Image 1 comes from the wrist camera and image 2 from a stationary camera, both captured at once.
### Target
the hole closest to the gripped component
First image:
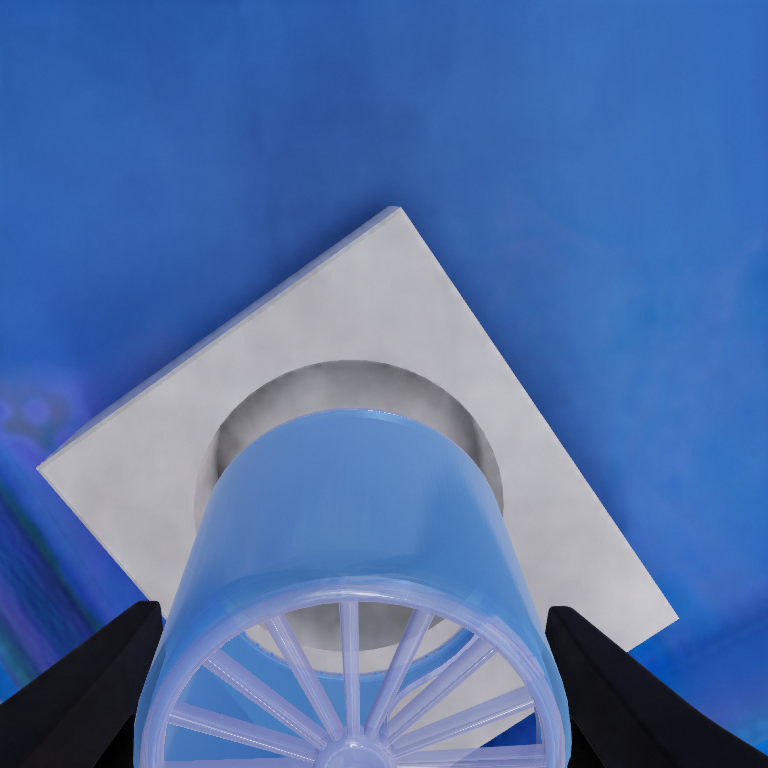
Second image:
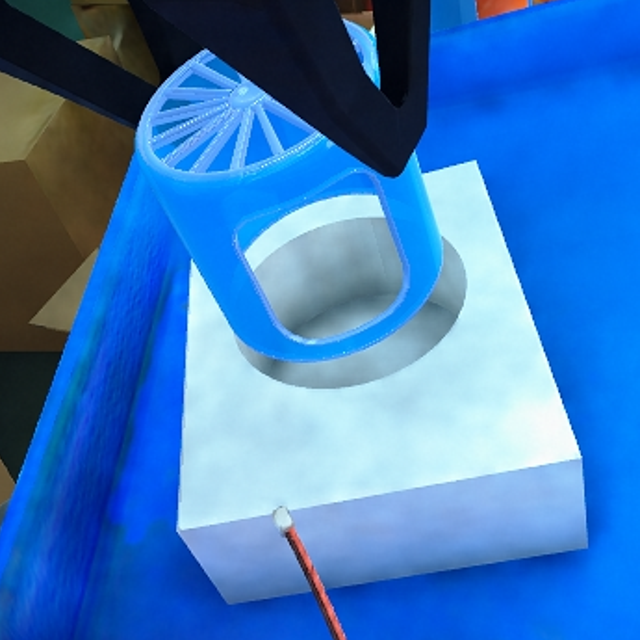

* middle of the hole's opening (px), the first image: [350, 511]
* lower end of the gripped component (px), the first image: [352, 550]
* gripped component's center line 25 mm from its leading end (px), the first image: [353, 629]
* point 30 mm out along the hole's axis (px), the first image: [353, 579]
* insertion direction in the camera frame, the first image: [-0.06, -0.22, 0.97]
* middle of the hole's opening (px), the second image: [344, 295]
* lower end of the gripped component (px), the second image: [328, 270]
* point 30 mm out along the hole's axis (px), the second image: [316, 206]
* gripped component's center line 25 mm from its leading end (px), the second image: [296, 197]
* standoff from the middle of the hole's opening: 11.9 mm
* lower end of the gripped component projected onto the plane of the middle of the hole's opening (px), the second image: [340, 304]
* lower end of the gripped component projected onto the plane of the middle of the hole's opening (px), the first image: [351, 525]
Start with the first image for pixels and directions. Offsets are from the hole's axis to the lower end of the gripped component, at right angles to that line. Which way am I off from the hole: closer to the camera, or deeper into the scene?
Deeper into the scene.
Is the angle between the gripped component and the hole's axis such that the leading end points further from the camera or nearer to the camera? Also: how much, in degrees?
5° nearer
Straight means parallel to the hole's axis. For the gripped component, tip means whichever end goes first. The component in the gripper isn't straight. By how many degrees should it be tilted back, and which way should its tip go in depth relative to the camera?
5°, tip away from the camera
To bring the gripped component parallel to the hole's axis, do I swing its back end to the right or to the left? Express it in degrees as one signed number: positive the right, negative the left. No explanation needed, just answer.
1
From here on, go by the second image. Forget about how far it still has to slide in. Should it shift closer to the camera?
No
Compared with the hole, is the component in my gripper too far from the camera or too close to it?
It's too close to the camera.
